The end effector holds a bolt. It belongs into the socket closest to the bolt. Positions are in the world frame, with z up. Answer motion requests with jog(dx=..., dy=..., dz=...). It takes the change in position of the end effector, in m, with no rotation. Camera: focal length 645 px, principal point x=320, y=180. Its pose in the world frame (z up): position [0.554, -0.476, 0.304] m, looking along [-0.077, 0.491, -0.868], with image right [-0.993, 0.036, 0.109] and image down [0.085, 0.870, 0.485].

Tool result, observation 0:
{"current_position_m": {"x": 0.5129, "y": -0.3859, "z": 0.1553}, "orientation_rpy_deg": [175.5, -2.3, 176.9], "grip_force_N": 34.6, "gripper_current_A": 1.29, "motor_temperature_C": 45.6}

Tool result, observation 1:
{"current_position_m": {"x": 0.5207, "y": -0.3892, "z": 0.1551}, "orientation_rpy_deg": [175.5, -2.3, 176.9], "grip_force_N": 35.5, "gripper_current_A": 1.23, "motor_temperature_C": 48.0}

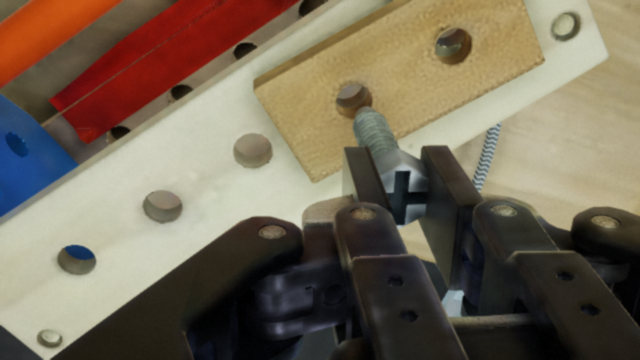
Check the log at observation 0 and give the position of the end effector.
{"x": 0.5129, "y": -0.3859, "z": 0.1553}
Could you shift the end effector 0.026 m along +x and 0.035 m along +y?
jog(dx=0.0260, dy=0.0350, dz=0.0000)
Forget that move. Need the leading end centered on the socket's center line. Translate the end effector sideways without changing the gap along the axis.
jog(dx=0.0024, dy=-0.0019, dz=0.0000)
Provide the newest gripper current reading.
1.23 A
